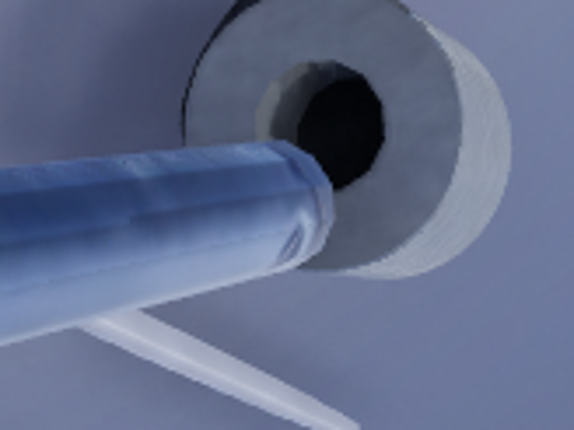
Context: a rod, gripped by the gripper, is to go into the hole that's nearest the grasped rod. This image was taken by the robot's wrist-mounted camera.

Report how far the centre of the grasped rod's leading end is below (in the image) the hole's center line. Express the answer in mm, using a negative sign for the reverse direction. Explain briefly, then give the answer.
Leading end at [272, 204], hole at [319, 125]
Gap along the axis ≈ 21.8 mm
Pushed straight in, it lands at [325, 215]
Its miss has a component of 85.0 px down in the image
Scale that way ≈ 8.5 px/mm
Offset = 85.0 / 8.5 = 10.0 mm
Answer: +10.0
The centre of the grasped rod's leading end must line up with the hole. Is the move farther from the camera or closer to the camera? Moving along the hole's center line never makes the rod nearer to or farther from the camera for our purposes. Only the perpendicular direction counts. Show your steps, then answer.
Leading end at [272, 204], hole at [319, 125]
Gap along the axis ≈ 21.8 mm
Pushed straight in, it lands at [325, 215]
Its miss has a component of 28.5 px closer to the camera
Scale that way ≈ 8.31 px/mm
Offset = 28.5 / 8.31 = 3.4 mm
Answer: Farther
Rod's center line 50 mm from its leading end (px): [89, 237]
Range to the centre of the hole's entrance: 26.6 cm
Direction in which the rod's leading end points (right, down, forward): [0.45, 0.07, 0.89]
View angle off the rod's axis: 19°
